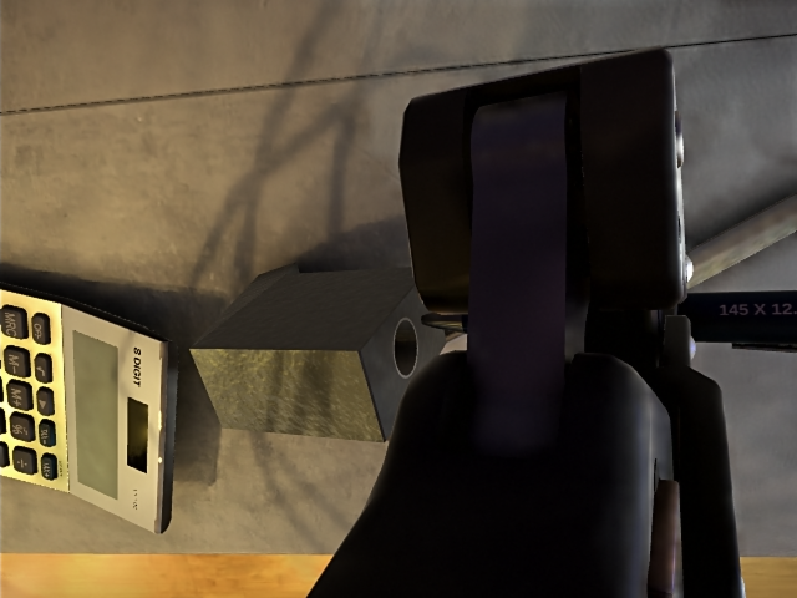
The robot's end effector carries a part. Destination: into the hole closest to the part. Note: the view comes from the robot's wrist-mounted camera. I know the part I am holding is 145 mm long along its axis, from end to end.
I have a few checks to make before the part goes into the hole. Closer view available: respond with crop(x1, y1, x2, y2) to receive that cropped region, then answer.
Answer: crop(350, 250, 530, 430)
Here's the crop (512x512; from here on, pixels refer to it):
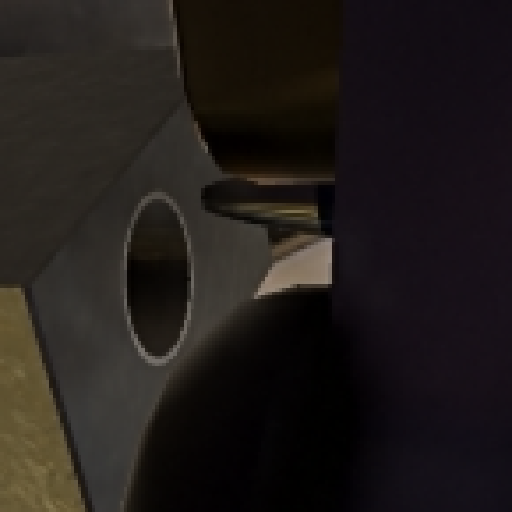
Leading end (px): (207, 198)
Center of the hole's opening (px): (159, 278)
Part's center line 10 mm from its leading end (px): (294, 197)
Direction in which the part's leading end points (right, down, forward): [-0.89, 0.03, 0.45]
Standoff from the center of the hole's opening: 4.5 mm
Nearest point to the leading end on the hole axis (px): (198, 278)
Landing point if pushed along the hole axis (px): (168, 199)
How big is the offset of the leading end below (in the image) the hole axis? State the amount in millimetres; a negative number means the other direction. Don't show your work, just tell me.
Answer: -8.4
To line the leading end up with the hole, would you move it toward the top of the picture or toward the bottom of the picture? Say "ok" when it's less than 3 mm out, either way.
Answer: Down
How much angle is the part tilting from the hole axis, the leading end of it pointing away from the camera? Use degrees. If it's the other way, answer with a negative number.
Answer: 1.0
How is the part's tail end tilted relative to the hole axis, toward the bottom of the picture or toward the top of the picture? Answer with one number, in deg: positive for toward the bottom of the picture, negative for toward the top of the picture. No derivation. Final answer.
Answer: 0.1
